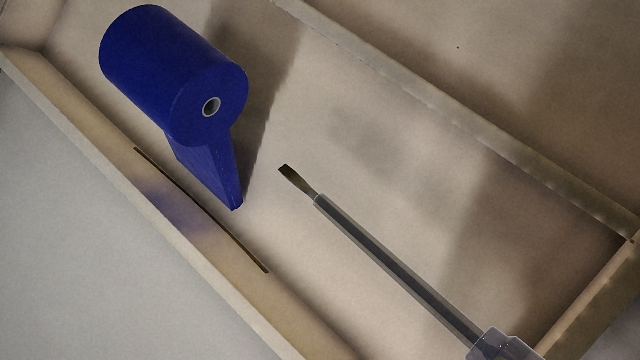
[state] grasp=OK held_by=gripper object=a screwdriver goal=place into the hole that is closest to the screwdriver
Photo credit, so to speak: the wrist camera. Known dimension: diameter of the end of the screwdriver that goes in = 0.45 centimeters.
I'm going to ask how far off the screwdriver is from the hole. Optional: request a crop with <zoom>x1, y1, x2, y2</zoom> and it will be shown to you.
<zoom>170, 80, 370, 280</zoom>
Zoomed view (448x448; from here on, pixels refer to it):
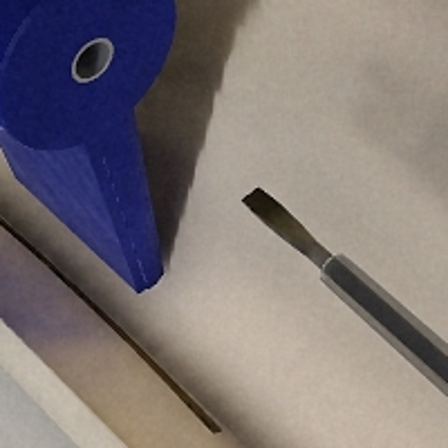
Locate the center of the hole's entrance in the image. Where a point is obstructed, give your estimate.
x=92, y=60
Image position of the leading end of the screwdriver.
x=250, y=194
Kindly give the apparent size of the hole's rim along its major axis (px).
42
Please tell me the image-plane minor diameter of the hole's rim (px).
26
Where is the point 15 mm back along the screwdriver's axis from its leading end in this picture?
x=334, y=269
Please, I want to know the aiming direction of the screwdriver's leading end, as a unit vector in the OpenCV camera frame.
[-0.69, -0.60, 0.42]
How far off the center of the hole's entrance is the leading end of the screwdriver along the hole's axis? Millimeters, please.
25.2 mm
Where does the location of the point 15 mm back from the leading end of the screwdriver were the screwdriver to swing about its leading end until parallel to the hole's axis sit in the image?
x=337, y=268
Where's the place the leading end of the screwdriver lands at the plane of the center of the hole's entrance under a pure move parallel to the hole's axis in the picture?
x=117, y=82
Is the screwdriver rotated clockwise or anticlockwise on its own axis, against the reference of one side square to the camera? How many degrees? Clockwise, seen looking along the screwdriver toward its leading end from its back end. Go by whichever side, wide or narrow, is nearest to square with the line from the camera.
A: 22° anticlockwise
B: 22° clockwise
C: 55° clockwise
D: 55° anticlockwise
B
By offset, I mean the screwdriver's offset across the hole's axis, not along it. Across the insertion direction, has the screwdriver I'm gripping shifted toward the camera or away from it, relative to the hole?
It has shifted away from the camera.
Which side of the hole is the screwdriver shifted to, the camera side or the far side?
The far side, 7.0 mm.
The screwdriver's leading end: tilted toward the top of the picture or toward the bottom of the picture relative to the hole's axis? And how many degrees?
1° up
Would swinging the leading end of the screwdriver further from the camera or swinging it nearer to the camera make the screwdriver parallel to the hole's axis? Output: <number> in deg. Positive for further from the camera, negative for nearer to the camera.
-2
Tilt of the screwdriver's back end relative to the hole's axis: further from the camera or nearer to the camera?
Nearer
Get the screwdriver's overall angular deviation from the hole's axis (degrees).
2
